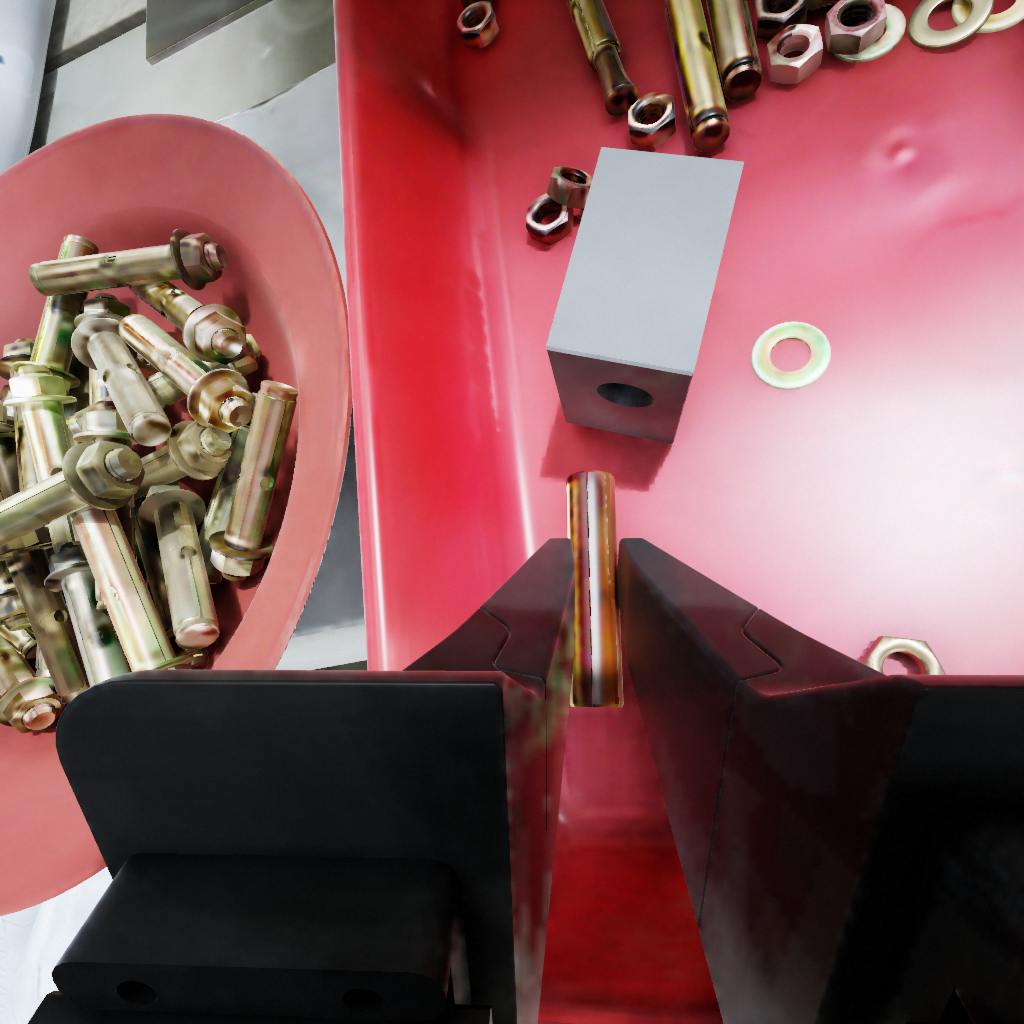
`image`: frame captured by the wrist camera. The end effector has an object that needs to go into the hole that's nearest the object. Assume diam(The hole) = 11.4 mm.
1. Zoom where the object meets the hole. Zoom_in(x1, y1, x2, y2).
zoom_in(380, 290, 770, 680)
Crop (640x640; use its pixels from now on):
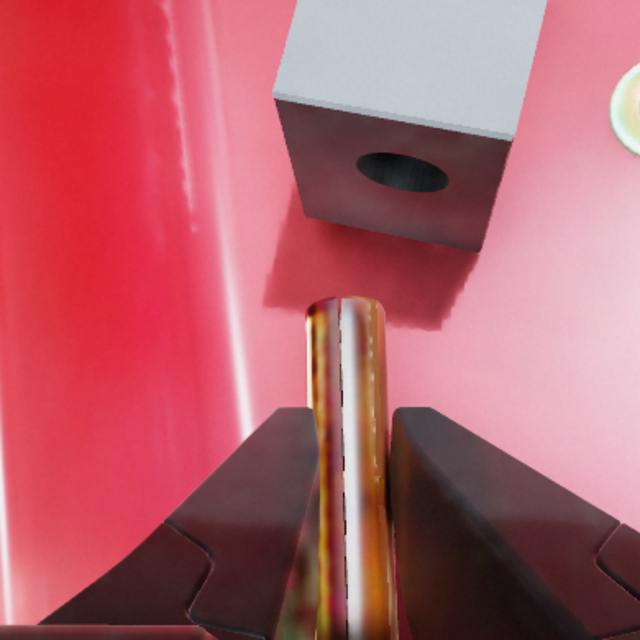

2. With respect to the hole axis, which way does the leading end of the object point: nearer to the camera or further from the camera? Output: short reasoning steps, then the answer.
If it were straight, the object would be seen about 77° from end-on
It's seen about 69° from end-on
Its rear end leans 77 - 69 = 8° nearer to the camera, so its leading end points further from the camera
Answer: Further

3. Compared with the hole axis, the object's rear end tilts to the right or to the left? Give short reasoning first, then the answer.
Leading end at [344, 309]
30 mm back along its center line: [351, 564]
If it were straight, that would be at [280, 556]
The difference has a component of 70.0 px to the right
At about 8.99 px/mm, that's 70.0 / 8.99 = 7.8 mm
Its rear end leans asin(7.8 / 30) = 15° that way, so its leading end points to the left
Answer: Right

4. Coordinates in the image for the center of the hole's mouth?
[402, 173]

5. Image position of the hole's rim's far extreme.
[397, 189]

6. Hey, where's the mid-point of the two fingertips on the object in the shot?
[342, 453]

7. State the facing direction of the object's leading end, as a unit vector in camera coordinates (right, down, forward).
[0.01, -0.95, 0.30]

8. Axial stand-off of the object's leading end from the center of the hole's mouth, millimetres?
17.9 mm

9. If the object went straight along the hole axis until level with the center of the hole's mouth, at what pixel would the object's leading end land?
[380, 169]
